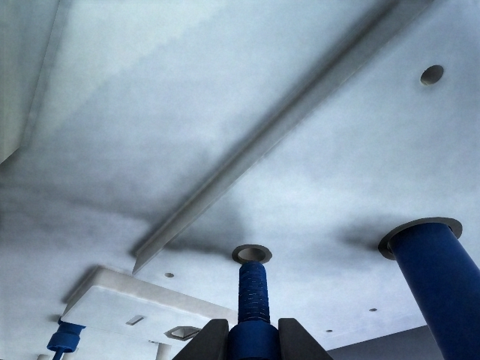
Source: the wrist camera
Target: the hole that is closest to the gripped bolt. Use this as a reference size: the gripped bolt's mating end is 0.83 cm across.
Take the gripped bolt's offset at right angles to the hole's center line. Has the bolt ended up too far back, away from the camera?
Yes
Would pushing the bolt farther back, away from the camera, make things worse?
Yes
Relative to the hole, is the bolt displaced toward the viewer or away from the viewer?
Away from the viewer
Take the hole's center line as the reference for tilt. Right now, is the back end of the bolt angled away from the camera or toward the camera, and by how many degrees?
Toward the camera, 17 degrees
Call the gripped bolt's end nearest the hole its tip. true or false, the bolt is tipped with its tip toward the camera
false
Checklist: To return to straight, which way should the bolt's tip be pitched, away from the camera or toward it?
The tip should be pitched 17° toward the camera.
